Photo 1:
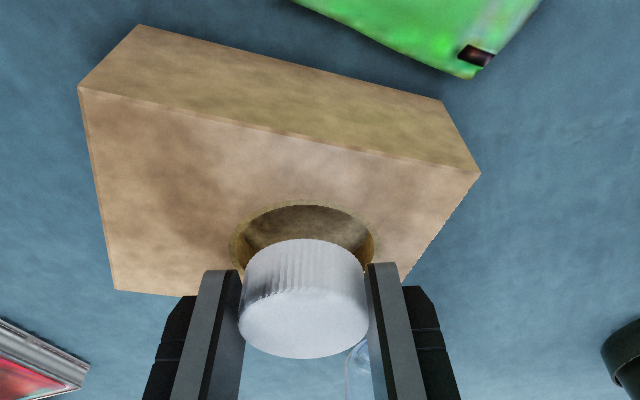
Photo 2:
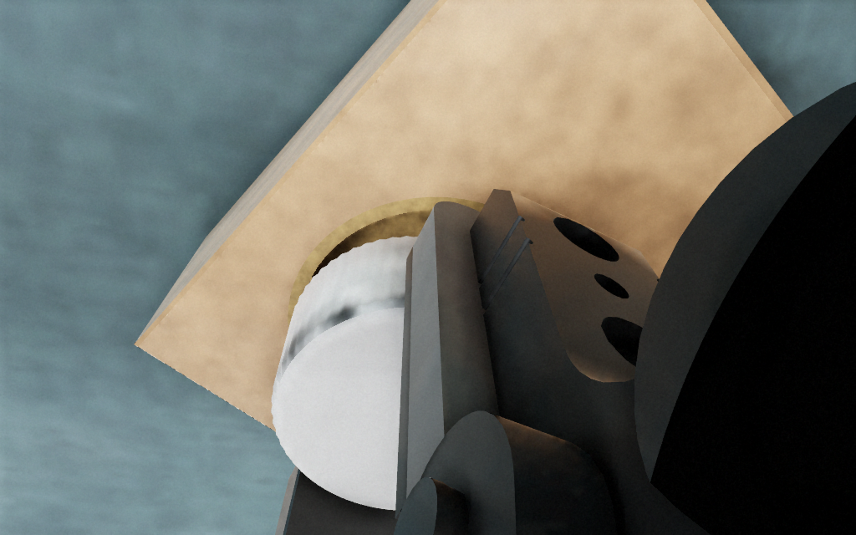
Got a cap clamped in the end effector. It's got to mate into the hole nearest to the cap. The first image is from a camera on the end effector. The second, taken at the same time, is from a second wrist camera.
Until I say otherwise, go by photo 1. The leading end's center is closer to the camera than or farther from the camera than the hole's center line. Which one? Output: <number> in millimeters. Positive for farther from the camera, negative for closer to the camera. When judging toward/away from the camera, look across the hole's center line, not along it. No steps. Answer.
3.7
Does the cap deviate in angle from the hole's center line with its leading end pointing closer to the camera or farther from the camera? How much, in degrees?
farther, 2 deg
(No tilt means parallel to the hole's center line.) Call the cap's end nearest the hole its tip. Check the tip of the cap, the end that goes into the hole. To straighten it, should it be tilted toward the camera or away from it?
Toward the camera
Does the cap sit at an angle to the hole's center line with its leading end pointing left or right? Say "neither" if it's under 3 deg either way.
neither
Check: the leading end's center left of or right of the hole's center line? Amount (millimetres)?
left, 0.3 mm
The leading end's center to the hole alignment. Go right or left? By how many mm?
right, 0.3 mm
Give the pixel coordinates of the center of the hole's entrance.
(305, 254)
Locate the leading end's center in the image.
(304, 275)
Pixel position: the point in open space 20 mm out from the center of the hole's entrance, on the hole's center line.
(305, 322)
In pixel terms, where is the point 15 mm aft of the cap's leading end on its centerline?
(303, 326)
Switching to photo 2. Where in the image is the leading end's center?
(411, 336)
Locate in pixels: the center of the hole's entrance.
(433, 330)
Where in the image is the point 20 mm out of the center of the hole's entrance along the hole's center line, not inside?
(436, 434)
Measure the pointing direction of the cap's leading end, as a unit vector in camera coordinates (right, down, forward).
[-0.04, -0.51, 0.86]
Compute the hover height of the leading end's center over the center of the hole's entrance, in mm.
4.2 mm
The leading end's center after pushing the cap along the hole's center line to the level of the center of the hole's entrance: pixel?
(411, 318)
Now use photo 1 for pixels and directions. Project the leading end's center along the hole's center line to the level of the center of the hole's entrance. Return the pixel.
(304, 262)
